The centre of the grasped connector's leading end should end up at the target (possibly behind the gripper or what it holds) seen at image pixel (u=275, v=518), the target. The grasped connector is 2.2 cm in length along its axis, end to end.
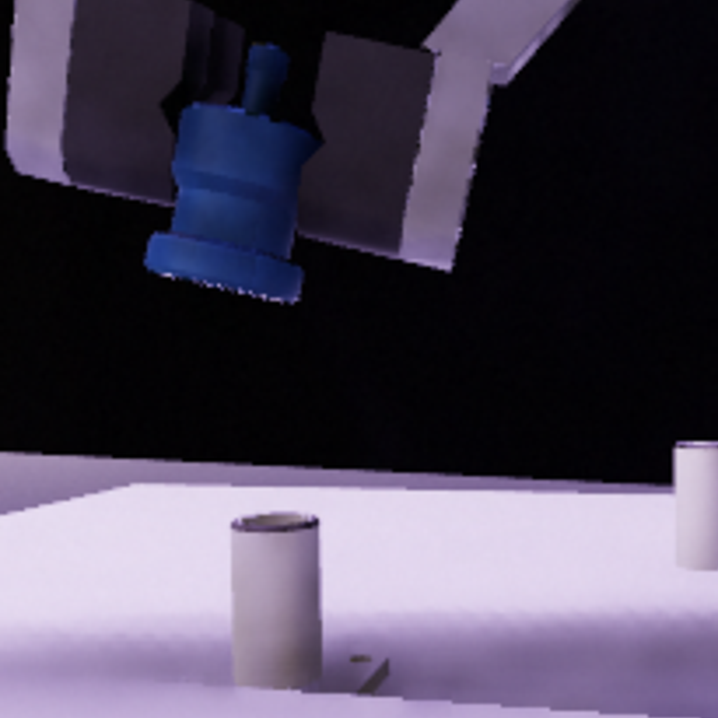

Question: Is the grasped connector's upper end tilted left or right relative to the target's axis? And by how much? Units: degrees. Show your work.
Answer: Leading end at x=222, y=287
20 mm back along its center line: x=267, y=69
If it were straight, that would be at x=217, y=64
The difference has a component of 49.6 px right
At about 11.44 px/mm, that's 49.6 / 11.44 = 4.3 mm
Its upper end leans asin(4.3 / 20) = 12° that way, so its leading end points left
Final answer: 12 degrees right
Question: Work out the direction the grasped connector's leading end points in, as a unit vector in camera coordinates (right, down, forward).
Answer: [-0.22, 0.98, 0.05]
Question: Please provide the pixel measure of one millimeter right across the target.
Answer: 10.9
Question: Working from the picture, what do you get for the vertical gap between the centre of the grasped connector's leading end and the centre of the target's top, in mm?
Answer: 21.5
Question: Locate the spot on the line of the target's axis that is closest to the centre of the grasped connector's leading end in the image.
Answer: x=271, y=288
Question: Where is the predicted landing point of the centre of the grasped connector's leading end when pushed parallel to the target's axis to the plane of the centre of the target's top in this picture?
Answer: x=227, y=522
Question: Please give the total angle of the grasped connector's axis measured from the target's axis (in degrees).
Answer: 13
